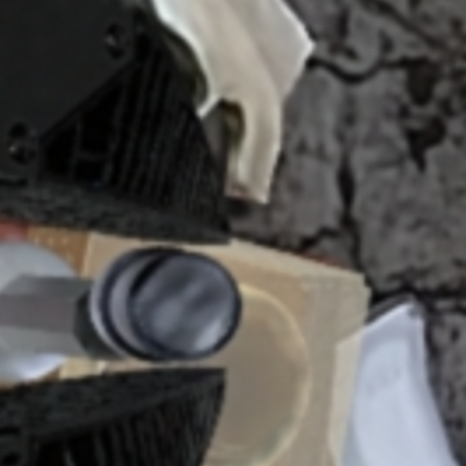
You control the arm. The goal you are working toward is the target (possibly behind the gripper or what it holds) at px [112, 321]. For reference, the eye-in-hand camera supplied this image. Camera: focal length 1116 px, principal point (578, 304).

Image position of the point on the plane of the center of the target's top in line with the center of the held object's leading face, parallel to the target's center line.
(125, 301)
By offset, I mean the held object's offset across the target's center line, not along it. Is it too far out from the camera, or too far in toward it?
Too far out from the camera, 2.3 mm.
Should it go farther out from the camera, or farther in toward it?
Farther in toward the camera, 2.3 mm.
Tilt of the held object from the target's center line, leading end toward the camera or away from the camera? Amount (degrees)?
Away, 23°
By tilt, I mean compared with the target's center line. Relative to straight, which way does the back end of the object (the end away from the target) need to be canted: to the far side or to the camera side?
Far side
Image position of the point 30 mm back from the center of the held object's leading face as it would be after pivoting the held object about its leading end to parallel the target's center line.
(250, 311)
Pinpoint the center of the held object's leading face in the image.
(150, 303)
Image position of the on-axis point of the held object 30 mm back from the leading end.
(181, 306)
